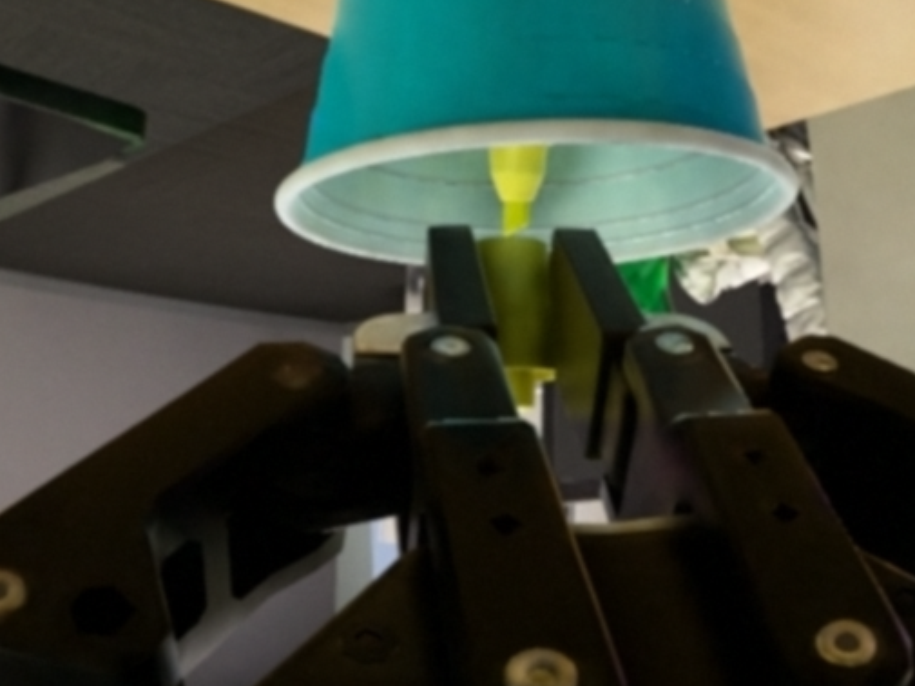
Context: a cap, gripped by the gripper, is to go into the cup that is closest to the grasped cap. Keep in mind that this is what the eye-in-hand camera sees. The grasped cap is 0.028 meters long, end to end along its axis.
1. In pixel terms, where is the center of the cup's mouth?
[538, 220]

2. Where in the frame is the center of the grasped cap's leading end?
[505, 247]

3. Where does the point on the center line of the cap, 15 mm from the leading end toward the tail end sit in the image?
[507, 333]

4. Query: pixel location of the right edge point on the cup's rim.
[781, 210]

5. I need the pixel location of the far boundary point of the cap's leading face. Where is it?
[506, 258]

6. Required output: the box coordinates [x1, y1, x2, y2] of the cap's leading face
[461, 235, 548, 258]

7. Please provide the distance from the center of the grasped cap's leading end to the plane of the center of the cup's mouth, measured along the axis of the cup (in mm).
7.4 mm

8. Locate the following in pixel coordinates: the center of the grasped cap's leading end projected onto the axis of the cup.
[539, 259]

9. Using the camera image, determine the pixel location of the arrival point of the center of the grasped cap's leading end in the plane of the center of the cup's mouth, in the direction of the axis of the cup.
[504, 205]

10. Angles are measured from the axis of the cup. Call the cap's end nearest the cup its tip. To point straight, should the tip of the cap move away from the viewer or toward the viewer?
toward

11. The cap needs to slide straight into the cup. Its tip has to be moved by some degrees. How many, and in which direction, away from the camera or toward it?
3 degrees, toward the camera.

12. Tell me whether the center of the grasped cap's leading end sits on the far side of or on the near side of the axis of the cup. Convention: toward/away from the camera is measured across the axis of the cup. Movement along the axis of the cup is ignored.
near side

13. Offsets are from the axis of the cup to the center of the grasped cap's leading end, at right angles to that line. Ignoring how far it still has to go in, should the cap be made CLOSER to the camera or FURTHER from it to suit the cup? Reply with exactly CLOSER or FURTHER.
FURTHER

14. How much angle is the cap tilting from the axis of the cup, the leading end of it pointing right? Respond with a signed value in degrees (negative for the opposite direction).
-1

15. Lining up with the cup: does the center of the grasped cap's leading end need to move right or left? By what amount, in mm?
right, 6.0 mm
